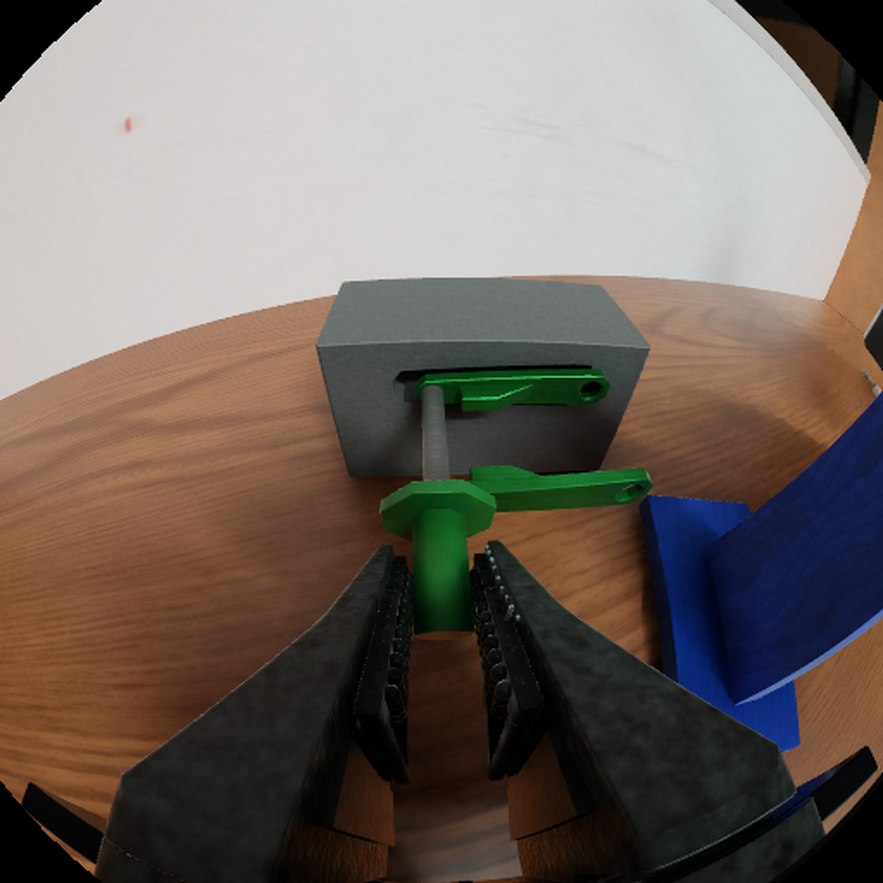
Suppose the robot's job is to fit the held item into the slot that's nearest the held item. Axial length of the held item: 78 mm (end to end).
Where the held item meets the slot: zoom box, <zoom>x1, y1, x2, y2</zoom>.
<zoom>260, 270, 660, 670</zoom>
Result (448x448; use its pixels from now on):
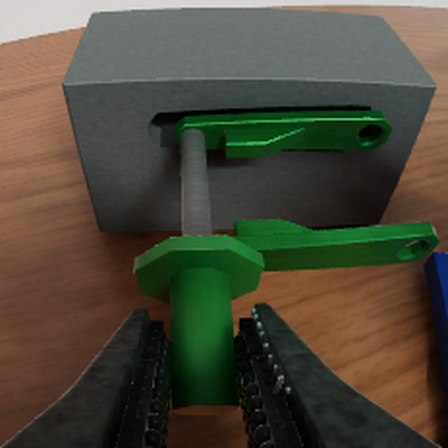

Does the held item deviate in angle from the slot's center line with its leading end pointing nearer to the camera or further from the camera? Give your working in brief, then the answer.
If it were straight, the held item would be seen about 40° from end-on
It's seen about 45° from end-on
Its rear end leans 45 - 40 = 5° further from the camera, so its leading end points nearer to the camera
So: nearer

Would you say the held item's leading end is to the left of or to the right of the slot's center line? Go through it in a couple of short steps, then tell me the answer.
Leading end at (286, 126), slot at (266, 129)
Gap along the axis ≈ 1.3 mm
Pushed straight in, it lands at (285, 123)
Its miss has a component of 19.9 px to the right
Scale that way ≈ 3.27 px/mm
Offset = 19.9 / 3.27 = 6.1 mm
So: right

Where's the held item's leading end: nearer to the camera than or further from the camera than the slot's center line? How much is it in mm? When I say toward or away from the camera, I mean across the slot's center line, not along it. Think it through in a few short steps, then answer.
Leading end at (286, 126), slot at (266, 129)
Gap along the axis ≈ 1.3 mm
Pushed straight in, it lands at (285, 123)
Its miss has a component of 0.7 px nearer to the camera
Scale that way ≈ 2.53 px/mm
Offset = 0.7 / 2.53 = 0.3 mm
So: 0.3 mm nearer

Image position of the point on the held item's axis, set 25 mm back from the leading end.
(302, 191)

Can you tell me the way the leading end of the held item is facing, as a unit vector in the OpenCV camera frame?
[-0.05, -0.78, 0.62]

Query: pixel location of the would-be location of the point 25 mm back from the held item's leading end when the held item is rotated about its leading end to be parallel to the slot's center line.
(303, 186)
